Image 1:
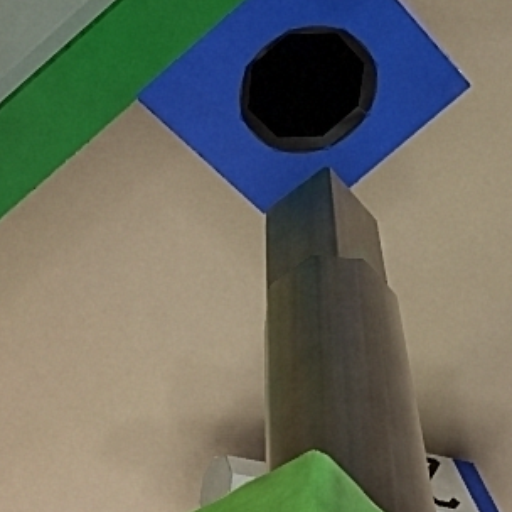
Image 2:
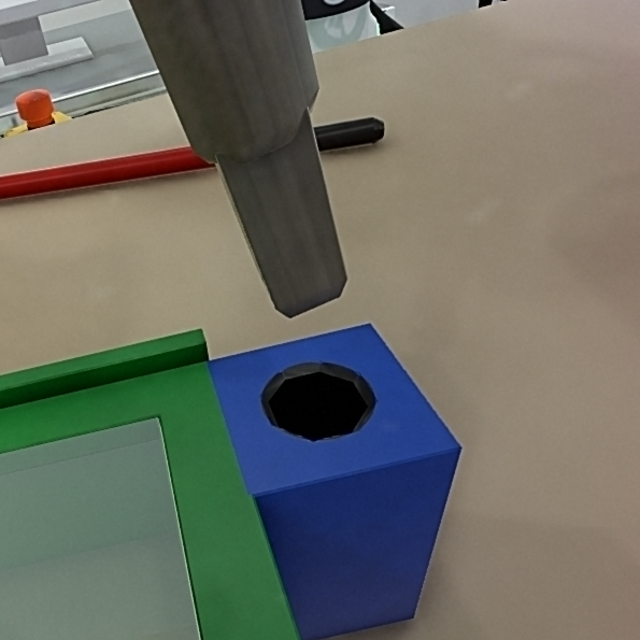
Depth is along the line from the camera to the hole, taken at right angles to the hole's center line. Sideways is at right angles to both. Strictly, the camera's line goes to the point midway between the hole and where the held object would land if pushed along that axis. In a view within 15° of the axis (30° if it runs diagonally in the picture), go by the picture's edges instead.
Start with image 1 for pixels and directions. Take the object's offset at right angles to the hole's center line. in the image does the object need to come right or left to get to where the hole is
right
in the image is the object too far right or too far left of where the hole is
too far left
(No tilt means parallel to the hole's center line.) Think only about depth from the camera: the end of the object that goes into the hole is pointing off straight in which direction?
Away from the camera
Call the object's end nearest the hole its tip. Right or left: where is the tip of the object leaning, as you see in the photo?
right
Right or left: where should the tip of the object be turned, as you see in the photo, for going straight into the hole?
left
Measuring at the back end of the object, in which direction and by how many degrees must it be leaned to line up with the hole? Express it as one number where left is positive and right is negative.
-9°
